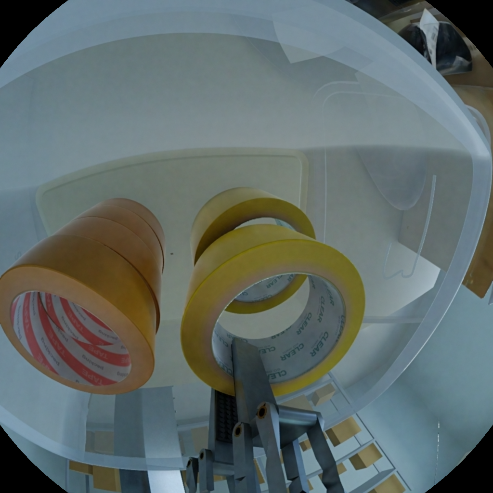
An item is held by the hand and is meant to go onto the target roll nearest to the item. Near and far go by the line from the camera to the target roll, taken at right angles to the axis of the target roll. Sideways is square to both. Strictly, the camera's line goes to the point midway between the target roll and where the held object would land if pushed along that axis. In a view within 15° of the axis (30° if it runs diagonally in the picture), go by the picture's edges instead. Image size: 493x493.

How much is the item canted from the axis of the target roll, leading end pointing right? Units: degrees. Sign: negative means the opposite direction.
1

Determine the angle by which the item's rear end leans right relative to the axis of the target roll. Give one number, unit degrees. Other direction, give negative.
-1

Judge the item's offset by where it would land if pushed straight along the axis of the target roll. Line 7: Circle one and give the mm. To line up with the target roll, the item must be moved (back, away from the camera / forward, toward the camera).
Forward, toward the camera, 11.9 mm

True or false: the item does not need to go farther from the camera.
True

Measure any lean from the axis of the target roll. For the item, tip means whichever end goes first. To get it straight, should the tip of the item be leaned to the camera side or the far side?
Lean it 13° to the camera side.

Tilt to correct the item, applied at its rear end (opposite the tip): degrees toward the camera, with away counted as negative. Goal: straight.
-13°

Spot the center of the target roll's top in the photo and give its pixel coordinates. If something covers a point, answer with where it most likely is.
(261, 263)

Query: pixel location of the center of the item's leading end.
(260, 295)

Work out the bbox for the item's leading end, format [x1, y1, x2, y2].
[188, 223, 323, 349]

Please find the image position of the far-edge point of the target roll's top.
(284, 301)

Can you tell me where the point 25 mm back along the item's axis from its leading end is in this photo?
(268, 309)

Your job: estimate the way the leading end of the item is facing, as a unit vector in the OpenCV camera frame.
[-0.17, -0.23, 0.96]

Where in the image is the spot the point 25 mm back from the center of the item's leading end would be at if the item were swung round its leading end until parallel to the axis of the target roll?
(272, 314)

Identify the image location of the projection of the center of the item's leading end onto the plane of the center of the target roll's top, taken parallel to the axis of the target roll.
(252, 281)
